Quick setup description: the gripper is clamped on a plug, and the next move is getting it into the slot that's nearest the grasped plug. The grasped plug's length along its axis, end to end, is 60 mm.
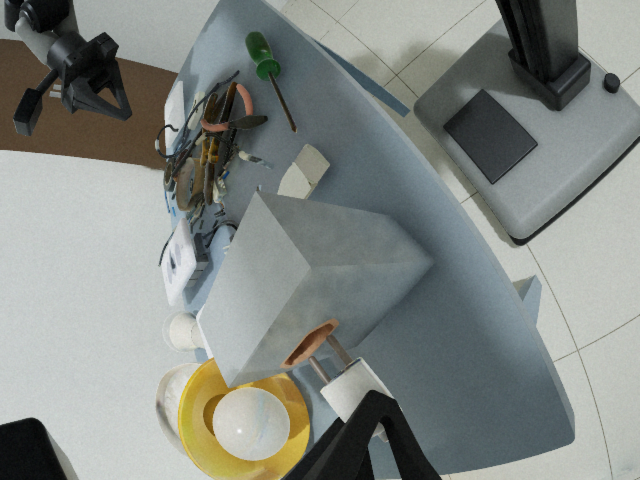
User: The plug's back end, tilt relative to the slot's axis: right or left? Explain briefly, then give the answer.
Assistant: Leading end at [318, 346]
50 mm back along its center line: [378, 422]
If it were straight, that would be at [374, 425]
The difference has a component of 5.1 px right
At about 2.08 px/mm, that's 5.1 / 2.08 = 2.5 mm
Its back end leans asin(2.5 / 50) = 3° that way, so its leading end points left
Final answer: Right
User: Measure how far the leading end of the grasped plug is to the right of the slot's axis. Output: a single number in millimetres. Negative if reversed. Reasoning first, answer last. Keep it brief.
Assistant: Leading end at [318, 346], slot at [308, 346]
Gap along the axis ≈ 2.0 mm
Pushed straight in, it lands at [316, 343]
Its miss has a component of 8.0 px right
Scale that way ≈ 1.93 px/mm
Offset = 8.0 / 1.93 = 4.1 mm
Final answer: 4.1
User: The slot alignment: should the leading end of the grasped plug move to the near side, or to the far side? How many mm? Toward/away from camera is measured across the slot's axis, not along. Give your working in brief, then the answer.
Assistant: Leading end at [318, 346], slot at [308, 346]
Gap along the axis ≈ 2.0 mm
Pushed straight in, it lands at [316, 343]
Its miss has a component of 2.4 px to the far side
Scale that way ≈ 0.55 px/mm
Offset = 2.4 / 0.55 = 4.4 mm
Final answer: 4.4 mm to the near side
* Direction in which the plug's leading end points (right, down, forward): [-0.57, -0.64, 0.51]
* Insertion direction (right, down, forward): [-0.53, -0.66, 0.54]
